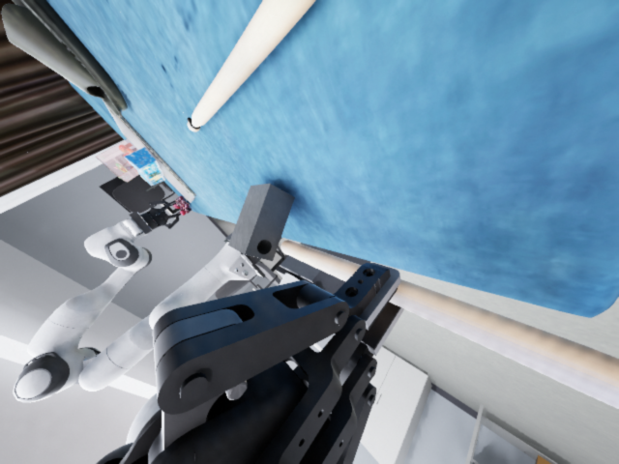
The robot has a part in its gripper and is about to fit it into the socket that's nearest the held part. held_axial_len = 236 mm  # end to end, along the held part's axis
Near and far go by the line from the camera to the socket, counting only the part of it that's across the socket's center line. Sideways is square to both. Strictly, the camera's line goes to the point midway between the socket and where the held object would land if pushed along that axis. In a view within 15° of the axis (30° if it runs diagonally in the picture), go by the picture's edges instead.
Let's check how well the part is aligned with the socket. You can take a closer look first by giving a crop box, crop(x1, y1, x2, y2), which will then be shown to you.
crop(230, 190, 330, 290)
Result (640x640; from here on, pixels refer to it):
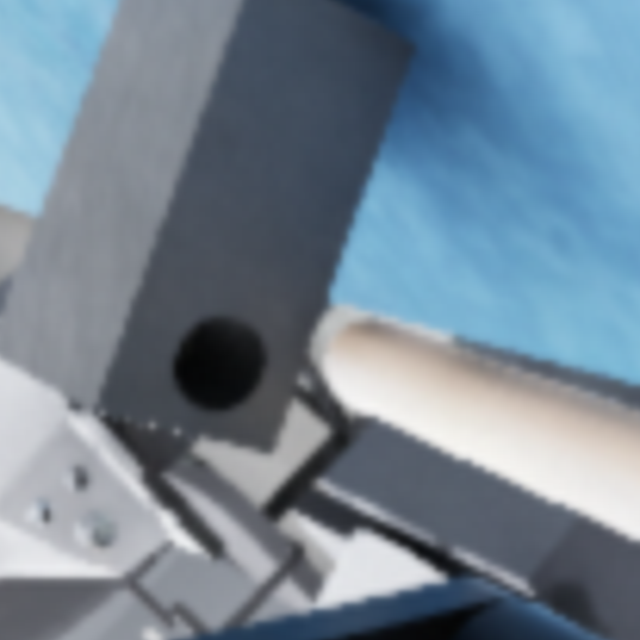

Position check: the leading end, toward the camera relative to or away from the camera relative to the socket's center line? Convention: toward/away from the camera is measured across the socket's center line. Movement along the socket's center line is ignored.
Away

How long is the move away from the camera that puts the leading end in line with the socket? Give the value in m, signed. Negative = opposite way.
-0.020

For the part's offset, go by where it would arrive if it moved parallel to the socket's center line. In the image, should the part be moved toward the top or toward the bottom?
Bottom

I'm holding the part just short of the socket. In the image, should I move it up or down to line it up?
down

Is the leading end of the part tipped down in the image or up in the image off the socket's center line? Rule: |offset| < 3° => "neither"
neither
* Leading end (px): [352, 356]
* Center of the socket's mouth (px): [220, 363]
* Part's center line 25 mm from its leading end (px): [439, 391]
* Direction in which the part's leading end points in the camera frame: [-0.63, -0.16, 0.76]
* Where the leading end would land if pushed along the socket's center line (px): [335, 350]
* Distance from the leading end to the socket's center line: 0.021 m
